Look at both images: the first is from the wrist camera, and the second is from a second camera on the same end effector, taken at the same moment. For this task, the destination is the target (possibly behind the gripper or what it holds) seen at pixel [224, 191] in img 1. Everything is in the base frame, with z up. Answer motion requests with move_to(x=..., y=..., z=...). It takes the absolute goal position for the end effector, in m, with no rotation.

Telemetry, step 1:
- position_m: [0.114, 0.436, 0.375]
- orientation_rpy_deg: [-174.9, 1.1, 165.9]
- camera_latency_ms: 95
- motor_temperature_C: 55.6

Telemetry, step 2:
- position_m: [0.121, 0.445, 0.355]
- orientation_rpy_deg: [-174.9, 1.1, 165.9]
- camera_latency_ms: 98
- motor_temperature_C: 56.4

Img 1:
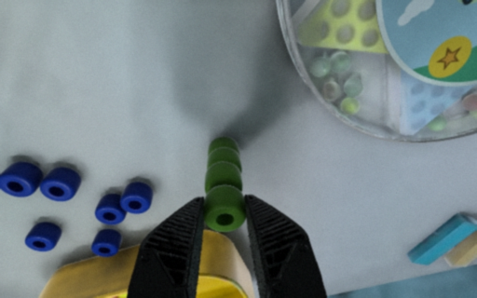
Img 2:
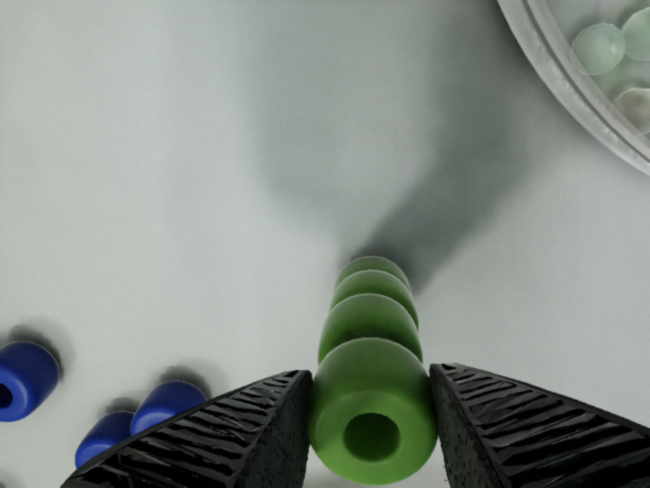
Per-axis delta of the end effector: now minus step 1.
[0.007, 0.009, -0.020]
